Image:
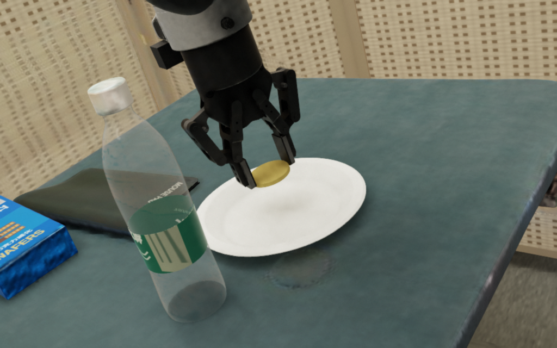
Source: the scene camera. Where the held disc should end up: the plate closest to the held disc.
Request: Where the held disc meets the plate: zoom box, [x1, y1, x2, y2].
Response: [170, 88, 430, 348]
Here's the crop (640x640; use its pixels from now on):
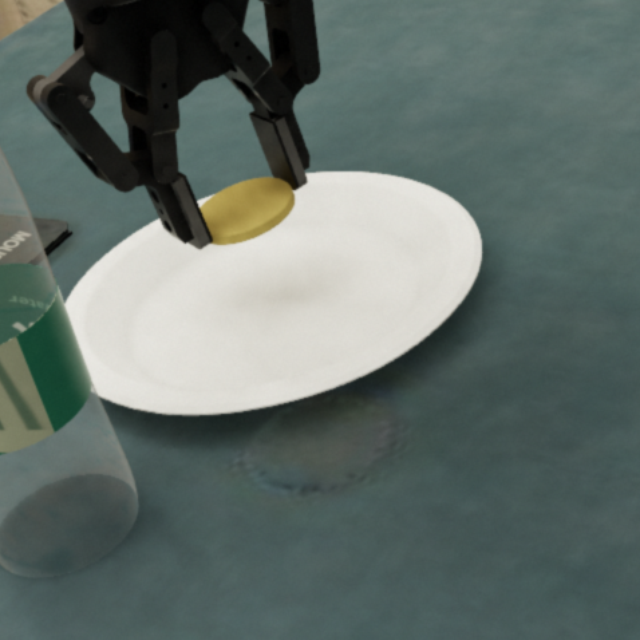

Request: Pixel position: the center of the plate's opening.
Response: [264, 274]

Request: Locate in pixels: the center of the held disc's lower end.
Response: [246, 215]

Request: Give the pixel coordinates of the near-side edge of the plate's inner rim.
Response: [293, 376]

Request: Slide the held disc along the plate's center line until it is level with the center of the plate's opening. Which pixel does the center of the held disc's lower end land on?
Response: [260, 266]

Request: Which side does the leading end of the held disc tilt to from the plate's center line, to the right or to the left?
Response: Right

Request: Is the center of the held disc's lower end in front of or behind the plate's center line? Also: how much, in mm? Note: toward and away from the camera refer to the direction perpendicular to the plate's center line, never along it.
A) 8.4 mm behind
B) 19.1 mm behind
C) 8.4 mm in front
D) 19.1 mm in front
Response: A

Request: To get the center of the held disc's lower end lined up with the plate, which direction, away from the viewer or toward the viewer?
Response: Toward

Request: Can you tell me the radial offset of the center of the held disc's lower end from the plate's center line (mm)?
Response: 8.5 mm
